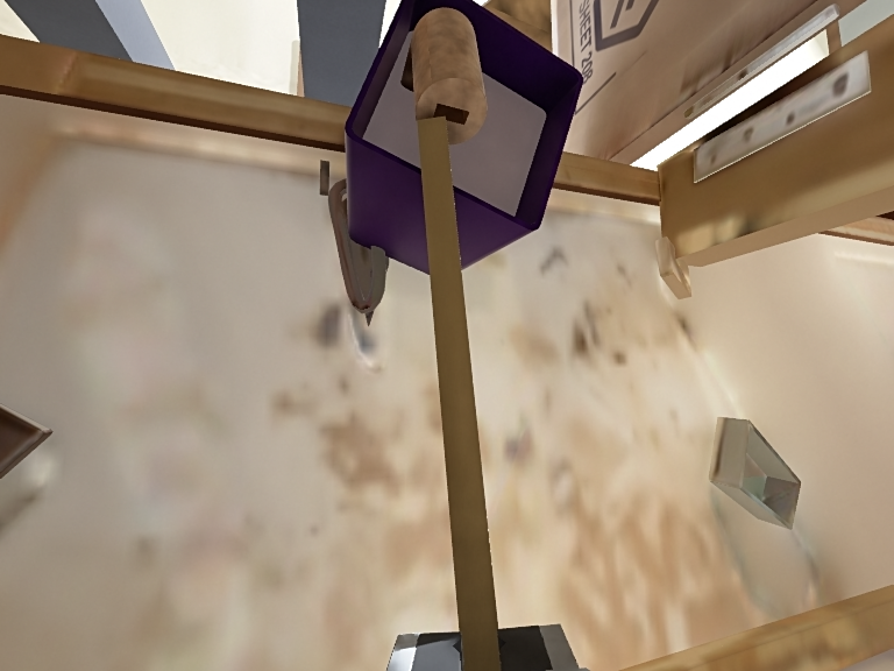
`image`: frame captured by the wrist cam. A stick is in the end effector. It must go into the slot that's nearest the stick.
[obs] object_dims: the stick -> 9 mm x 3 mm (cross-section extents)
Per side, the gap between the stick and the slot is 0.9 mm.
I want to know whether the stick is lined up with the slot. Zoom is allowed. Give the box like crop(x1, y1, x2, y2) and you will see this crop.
crop(360, 80, 490, 210)
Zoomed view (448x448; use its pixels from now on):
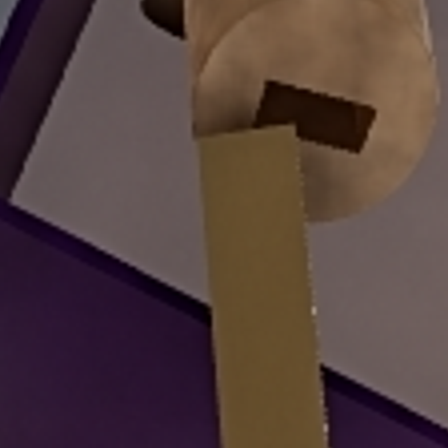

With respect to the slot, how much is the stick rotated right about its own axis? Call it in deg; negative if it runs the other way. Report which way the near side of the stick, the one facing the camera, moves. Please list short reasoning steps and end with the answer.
Across its leading end, its midline runs from [199, 150] to [296, 136]
Matched to the slot, that would run from [200, 134] to [294, 152]
So it's rolled about 24° left
Answer: -24

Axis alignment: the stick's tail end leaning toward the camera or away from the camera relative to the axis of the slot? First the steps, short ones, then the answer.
If it were straight, the stick would be seen about 37° from end-on
It's seen about 47° from end-on
Its tail end leans 47 - 37 = 10° away from the camera, so its leading end points toward the camera
Answer: Away

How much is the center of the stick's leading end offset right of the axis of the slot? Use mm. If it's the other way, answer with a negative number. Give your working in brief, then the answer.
Leading end at [247, 143], slot at [315, 117]
Gap along the axis ≈ 2.4 mm
Pushed straight in, it lands at [246, 125]
Its miss has a component of 69.2 px left
Scale that way ≈ 10.8 px/mm
Offset = 69.2 / 10.8 = 6.4 mm
Answer: -6.4

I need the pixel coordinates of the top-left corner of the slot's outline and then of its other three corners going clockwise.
[266, 78], [378, 108], [360, 154], [252, 127]

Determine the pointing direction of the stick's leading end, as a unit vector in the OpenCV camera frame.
[-0.09, -0.97, 0.23]

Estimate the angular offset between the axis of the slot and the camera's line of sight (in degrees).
37°

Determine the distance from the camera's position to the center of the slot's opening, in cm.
13.7 cm

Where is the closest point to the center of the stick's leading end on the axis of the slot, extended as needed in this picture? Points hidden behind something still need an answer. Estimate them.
[317, 135]

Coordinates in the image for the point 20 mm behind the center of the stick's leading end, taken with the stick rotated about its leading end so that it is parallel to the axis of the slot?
[261, 307]

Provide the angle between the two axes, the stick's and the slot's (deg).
10°
